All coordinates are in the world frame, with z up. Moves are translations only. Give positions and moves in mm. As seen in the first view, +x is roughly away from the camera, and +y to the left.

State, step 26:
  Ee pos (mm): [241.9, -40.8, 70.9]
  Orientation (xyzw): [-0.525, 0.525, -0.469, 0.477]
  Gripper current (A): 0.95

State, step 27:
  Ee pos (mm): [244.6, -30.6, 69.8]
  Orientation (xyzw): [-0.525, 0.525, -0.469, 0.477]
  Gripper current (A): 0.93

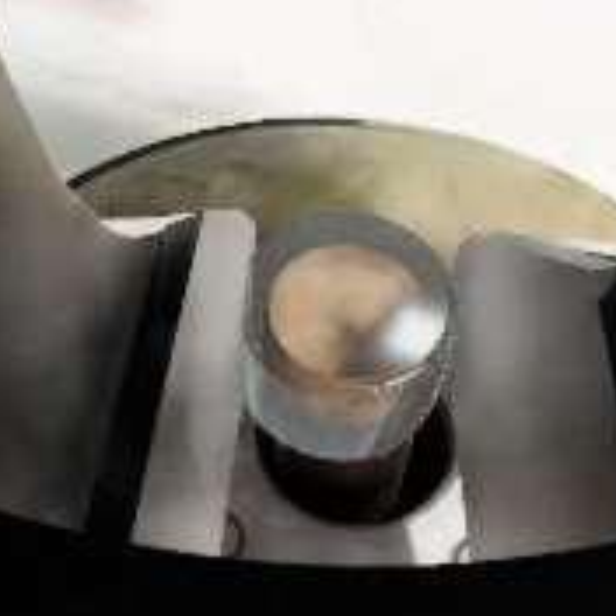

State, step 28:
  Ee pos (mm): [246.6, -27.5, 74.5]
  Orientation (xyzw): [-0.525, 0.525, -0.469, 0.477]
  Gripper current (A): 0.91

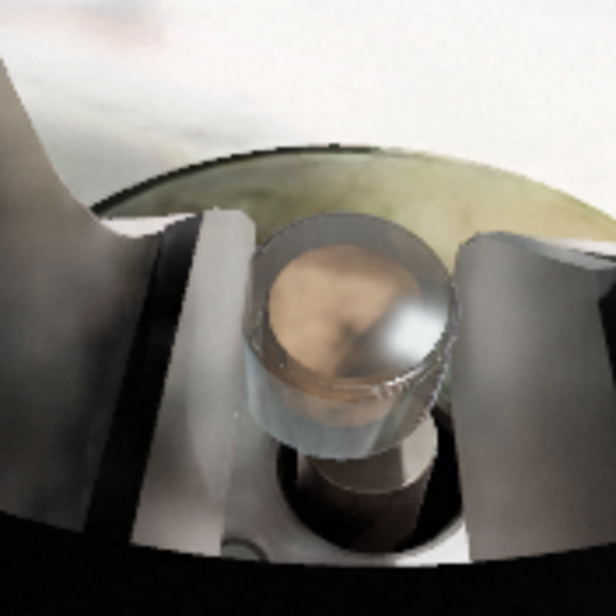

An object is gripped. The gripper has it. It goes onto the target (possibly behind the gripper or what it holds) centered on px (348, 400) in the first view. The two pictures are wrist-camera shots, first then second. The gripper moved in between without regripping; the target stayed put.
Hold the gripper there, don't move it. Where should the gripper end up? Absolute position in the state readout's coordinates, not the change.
[246.6, -27.5, 74.5]

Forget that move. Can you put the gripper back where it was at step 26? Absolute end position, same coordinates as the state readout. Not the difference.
[241.9, -40.8, 70.9]
